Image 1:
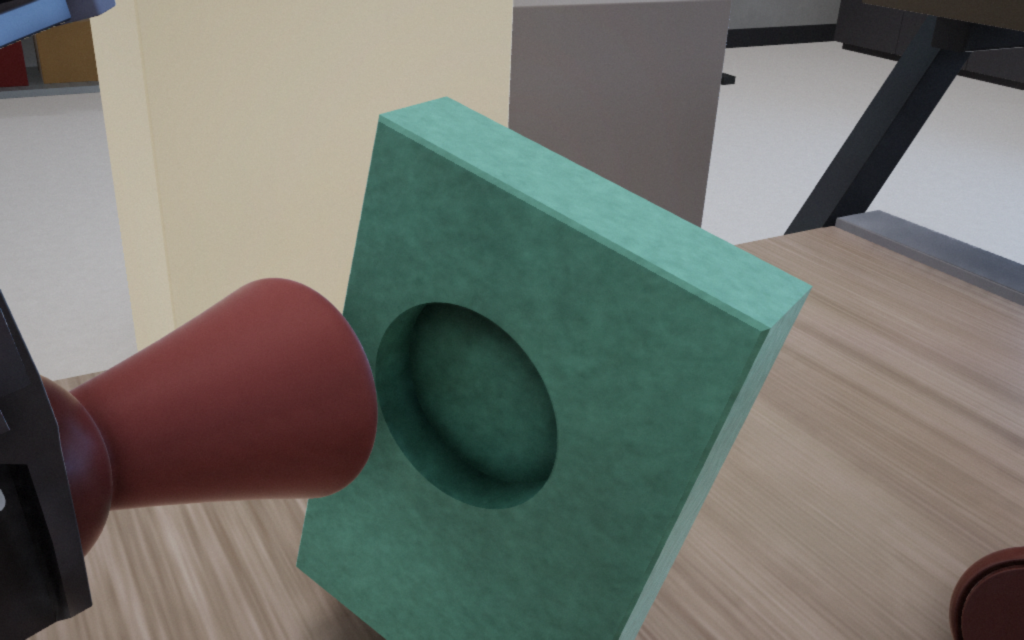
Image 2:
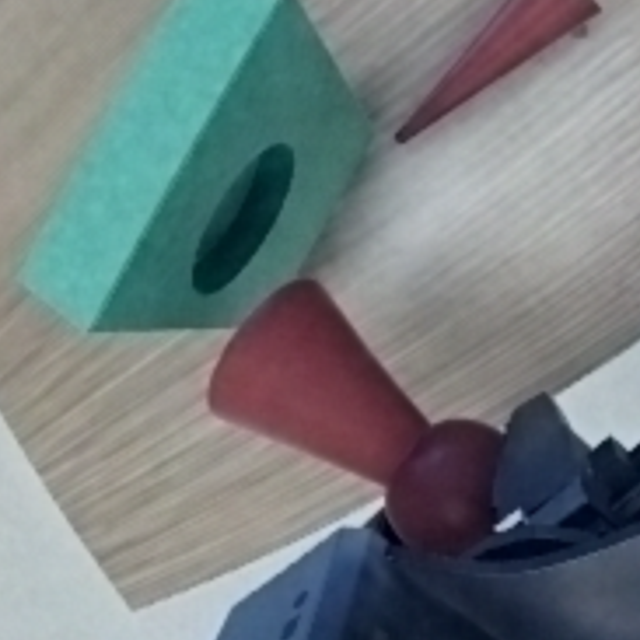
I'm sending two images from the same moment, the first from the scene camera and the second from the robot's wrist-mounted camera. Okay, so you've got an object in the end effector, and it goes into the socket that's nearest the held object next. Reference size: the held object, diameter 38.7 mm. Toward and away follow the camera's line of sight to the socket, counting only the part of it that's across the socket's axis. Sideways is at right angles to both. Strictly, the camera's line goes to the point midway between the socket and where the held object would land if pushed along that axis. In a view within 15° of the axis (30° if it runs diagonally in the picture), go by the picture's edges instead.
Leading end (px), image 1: (299, 385)
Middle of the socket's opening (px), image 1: (461, 408)
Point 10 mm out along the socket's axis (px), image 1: (426, 432)
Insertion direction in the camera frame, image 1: [0.55, -0.34, 0.76]
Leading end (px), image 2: (261, 344)
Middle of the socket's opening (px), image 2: (246, 220)
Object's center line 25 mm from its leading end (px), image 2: (349, 409)
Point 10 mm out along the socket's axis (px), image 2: (282, 242)
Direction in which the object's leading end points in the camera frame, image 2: [-0.77, -0.48, 0.42]
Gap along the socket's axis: 18 mm
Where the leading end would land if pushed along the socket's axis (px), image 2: (199, 304)
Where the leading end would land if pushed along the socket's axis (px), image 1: (367, 348)
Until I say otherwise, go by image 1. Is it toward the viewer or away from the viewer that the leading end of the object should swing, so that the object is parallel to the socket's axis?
Toward
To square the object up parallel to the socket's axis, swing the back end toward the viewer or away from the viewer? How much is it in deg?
Away, 5 degrees
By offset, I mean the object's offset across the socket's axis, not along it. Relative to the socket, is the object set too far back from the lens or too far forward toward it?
Too far back from the lens, 13 mm.
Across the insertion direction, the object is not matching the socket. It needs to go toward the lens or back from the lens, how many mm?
Toward the lens, 13 mm.
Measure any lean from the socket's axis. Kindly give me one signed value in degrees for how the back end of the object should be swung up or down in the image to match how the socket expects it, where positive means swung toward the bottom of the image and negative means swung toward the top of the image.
+7°
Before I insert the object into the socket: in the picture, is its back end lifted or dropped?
Lifted
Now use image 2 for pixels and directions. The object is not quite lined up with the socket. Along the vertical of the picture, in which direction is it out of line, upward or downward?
Downward
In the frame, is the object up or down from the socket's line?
It's down from the line in the frame.
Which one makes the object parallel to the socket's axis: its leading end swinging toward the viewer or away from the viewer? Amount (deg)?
Toward, 7 degrees
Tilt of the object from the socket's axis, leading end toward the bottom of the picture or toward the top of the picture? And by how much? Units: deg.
Up, 4 degrees
